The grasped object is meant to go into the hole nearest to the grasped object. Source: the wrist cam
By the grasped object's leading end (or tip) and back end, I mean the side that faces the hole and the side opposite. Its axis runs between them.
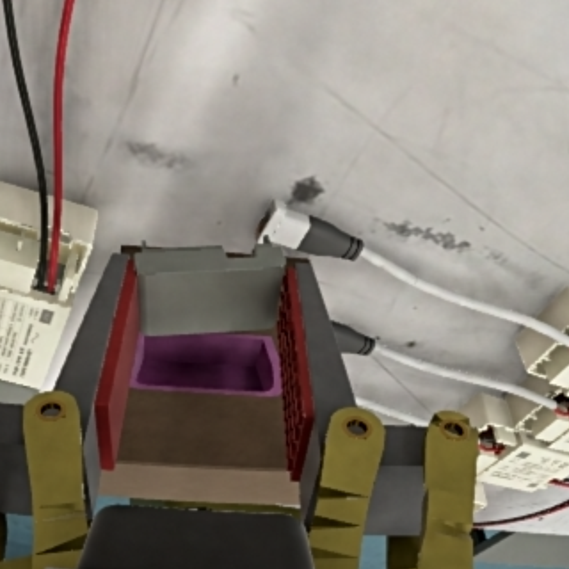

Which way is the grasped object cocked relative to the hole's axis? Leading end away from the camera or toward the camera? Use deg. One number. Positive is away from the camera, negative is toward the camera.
1
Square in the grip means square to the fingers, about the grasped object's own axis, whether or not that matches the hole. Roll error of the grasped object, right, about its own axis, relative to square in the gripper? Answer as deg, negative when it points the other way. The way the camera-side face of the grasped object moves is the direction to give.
8
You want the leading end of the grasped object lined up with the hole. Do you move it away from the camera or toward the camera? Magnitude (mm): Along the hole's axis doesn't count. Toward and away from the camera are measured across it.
0.1 mm toward
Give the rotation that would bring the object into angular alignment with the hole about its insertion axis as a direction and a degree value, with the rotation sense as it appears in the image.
clockwise 6 deg
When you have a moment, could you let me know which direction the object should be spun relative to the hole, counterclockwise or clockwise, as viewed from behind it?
Clockwise
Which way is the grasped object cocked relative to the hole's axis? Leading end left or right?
Right
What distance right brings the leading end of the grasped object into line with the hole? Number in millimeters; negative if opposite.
2.1
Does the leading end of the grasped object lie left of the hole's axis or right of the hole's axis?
Left
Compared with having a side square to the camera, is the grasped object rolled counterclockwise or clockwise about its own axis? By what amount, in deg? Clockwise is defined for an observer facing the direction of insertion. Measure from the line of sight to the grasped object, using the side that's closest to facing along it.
8 degrees counterclockwise
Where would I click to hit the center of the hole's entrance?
[204, 361]
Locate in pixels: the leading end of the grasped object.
[205, 311]
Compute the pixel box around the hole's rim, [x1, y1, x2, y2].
[133, 332, 273, 391]
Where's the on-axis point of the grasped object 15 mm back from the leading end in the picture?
[207, 274]
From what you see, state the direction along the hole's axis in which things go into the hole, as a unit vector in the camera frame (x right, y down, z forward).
[-0.07, 0.67, 0.74]
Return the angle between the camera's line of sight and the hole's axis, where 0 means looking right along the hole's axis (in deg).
39
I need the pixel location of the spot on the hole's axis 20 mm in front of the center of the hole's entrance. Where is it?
[211, 319]
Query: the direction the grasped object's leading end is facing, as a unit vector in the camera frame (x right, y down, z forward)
[0.00, 0.66, 0.75]
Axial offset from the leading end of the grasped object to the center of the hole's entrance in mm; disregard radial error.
23.1 mm
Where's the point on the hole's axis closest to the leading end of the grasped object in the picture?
[212, 312]
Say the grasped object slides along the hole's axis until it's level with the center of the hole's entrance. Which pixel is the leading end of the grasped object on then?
[198, 360]
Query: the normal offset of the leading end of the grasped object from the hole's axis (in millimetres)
2.1
